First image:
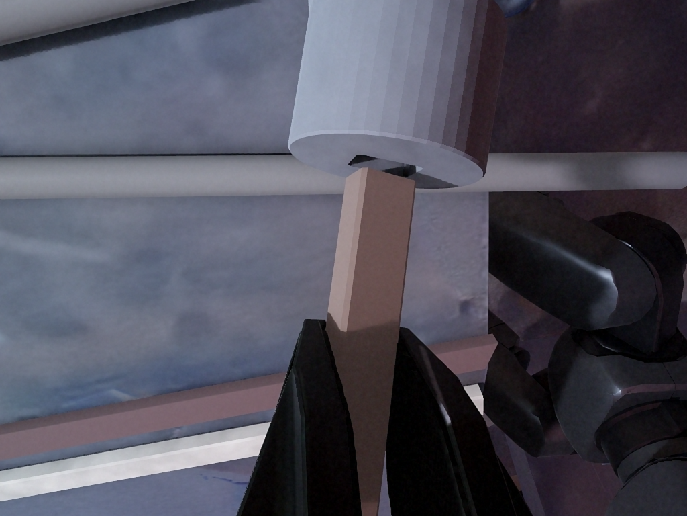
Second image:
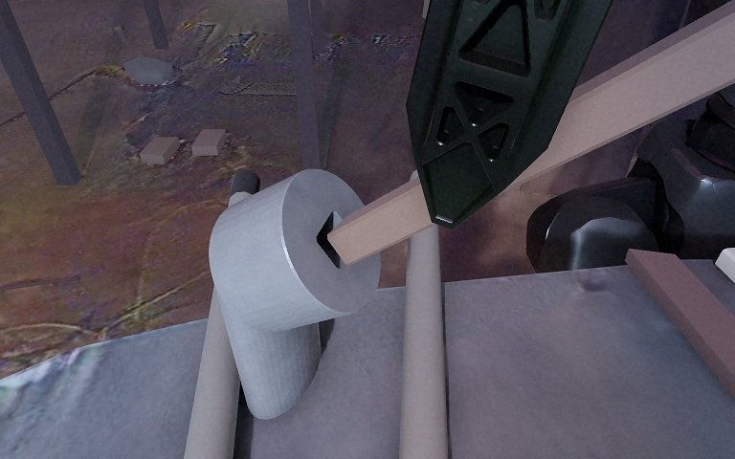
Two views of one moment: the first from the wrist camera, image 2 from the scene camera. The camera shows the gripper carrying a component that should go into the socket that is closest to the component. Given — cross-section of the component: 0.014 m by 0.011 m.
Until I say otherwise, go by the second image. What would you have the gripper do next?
Swing the component's rear end 6° toward the bottom of the picture and 3° to the far side, pivoting on its leading end. Twist it 11° counterclockwise, as seen from its rear end. Shift the component 0.0016 m toward the top of the picture and 0.0010 m to the near side. Then push it straight in.
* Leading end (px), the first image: (380, 180)
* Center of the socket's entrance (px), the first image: (384, 166)
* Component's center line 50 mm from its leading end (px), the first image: (353, 398)
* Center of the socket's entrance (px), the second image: (336, 238)
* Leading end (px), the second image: (347, 240)
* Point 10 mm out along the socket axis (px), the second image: (363, 229)
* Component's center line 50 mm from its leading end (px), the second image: (494, 164)
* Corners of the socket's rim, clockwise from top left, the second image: (333, 208), (356, 238), (339, 271), (314, 239)
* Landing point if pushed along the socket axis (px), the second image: (340, 243)
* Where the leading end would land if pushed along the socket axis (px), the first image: (382, 168)
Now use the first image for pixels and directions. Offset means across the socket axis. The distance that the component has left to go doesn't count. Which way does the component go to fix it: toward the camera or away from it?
Toward the camera, 1.8 mm.
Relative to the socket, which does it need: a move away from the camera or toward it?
toward
